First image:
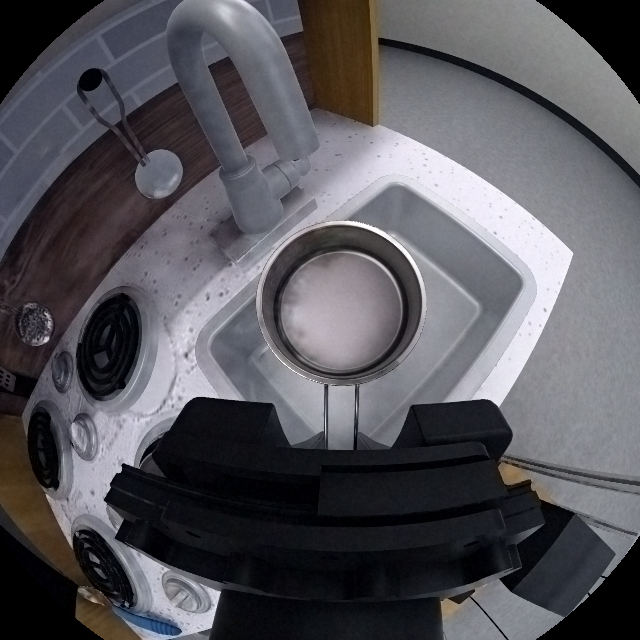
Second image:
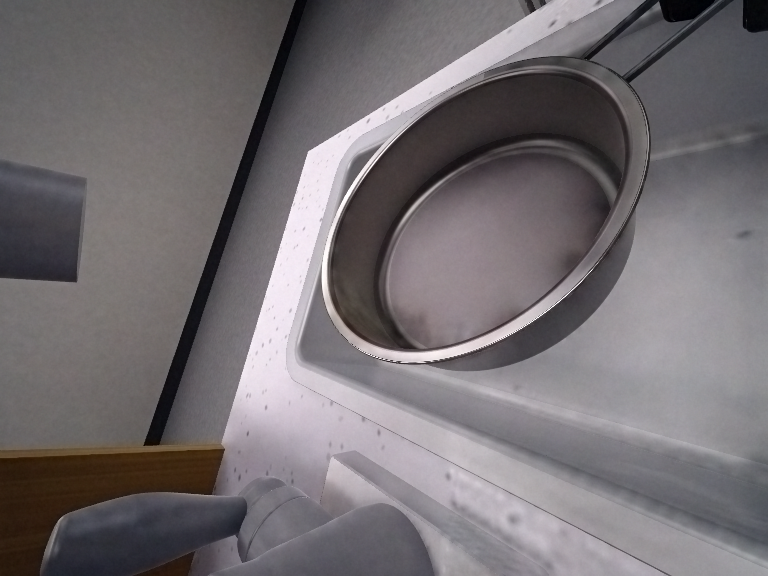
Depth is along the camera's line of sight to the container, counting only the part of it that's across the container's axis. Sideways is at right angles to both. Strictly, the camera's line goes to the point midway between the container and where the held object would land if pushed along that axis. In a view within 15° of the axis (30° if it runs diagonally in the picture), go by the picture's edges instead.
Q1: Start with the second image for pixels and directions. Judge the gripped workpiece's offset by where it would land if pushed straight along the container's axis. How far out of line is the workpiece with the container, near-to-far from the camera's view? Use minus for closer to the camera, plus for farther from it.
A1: -28 mm
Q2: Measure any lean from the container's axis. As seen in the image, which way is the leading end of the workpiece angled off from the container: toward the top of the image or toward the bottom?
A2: bottom
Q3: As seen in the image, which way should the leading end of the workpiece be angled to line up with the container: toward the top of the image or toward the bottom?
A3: top
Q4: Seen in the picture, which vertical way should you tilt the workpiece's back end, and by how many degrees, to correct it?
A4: Down, 8°
